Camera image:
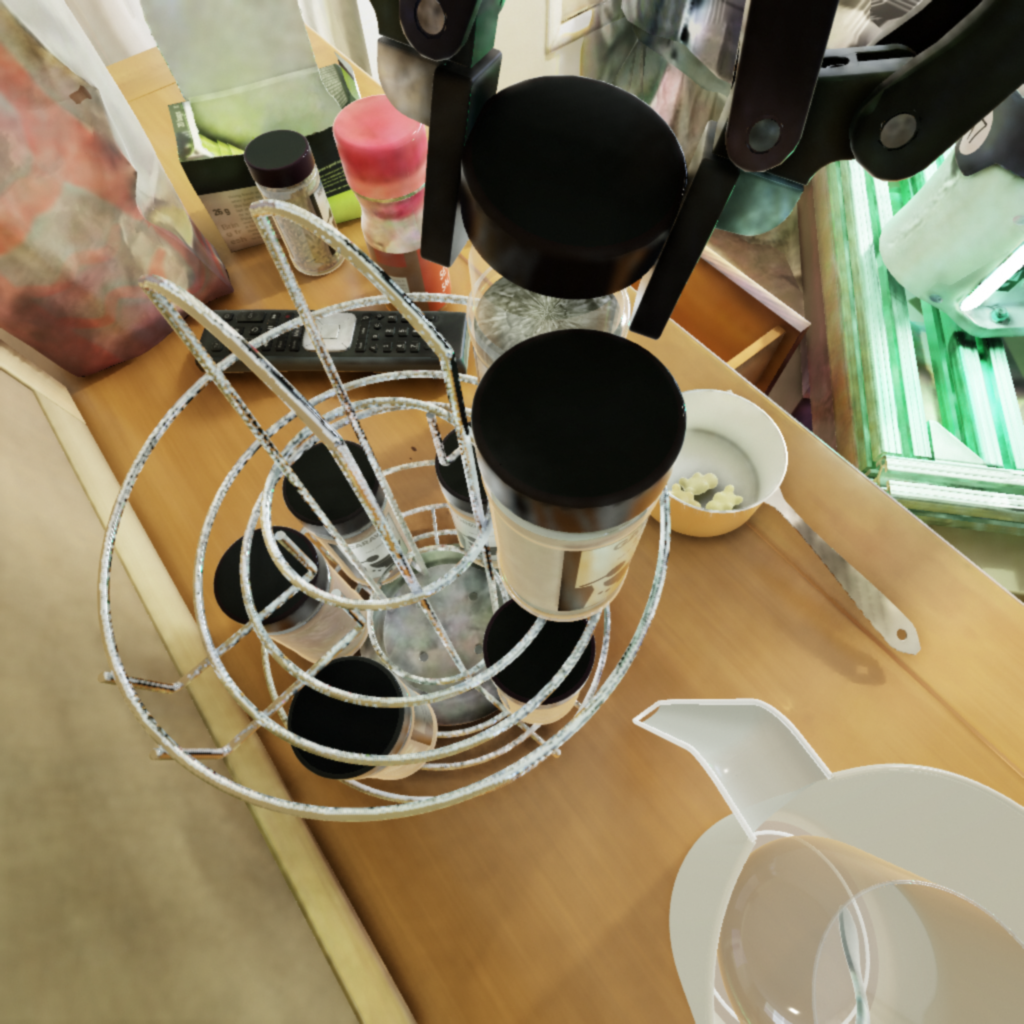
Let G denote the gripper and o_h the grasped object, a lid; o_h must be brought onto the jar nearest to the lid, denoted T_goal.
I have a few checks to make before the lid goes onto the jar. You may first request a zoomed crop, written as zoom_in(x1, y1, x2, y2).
zoom_in(380, 20, 810, 450)
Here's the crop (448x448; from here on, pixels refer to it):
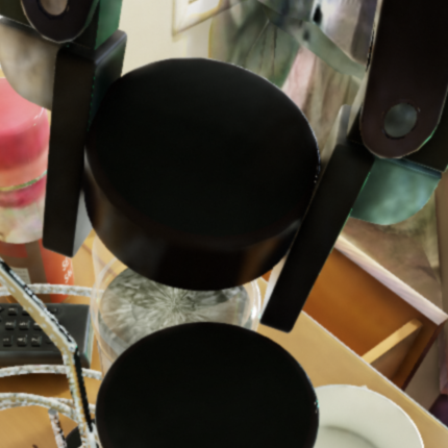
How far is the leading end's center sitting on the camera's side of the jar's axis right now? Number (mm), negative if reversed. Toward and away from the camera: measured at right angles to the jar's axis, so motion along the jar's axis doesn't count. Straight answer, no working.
4.3
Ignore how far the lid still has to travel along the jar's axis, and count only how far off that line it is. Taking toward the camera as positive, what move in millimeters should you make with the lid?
-4.3 mm
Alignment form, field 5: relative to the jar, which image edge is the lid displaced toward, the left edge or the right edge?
Right edge
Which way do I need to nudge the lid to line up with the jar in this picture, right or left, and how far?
Left, 3.2 mm
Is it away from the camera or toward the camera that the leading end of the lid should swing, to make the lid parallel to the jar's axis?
Toward
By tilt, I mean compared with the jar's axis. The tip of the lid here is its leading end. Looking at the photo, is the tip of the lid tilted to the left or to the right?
To the left.
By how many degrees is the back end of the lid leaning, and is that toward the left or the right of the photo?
8°, toward the right.
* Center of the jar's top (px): (175, 294)
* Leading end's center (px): (193, 198)
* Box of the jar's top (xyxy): [89, 234, 262, 363]
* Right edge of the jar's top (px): (262, 296)
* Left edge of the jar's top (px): (89, 293)
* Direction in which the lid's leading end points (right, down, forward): [-0.09, 0.28, 0.96]
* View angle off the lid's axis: 45°
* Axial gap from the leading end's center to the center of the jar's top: 30.6 mm
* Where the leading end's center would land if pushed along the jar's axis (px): (187, 308)
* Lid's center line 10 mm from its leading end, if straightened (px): (195, 151)
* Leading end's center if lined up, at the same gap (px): (178, 184)
